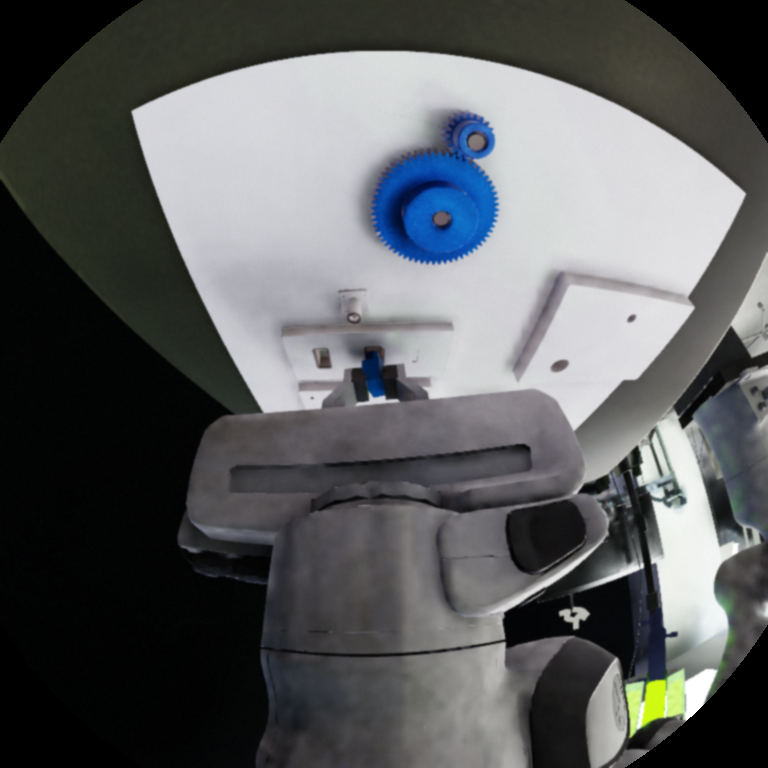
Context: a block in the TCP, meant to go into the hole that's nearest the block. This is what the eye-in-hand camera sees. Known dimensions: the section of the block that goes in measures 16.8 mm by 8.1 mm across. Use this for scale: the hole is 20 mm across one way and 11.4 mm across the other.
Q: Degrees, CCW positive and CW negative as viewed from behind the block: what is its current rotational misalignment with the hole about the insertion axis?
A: 19°
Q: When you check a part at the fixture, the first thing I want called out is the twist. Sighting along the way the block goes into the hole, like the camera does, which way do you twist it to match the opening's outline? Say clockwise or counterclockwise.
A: clockwise
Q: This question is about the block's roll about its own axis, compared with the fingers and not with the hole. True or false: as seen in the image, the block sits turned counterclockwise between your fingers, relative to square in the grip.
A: True
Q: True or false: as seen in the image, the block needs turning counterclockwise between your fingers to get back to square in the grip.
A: False
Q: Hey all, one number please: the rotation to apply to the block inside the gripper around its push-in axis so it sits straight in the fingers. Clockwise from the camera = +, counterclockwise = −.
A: 15°
